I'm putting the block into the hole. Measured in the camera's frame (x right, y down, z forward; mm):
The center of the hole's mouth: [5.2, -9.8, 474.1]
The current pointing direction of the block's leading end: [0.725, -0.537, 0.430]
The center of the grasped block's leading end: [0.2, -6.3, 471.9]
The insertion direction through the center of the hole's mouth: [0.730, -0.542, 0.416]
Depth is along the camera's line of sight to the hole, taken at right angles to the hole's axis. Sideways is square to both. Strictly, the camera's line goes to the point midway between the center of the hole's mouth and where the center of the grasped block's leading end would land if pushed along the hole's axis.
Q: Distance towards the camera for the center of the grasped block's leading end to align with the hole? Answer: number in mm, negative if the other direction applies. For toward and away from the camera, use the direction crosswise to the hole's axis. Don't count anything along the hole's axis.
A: 0.5
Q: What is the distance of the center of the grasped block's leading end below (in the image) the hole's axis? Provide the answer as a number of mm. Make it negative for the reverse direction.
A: -0.2
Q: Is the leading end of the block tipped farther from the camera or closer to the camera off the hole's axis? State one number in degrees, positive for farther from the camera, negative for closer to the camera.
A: 1
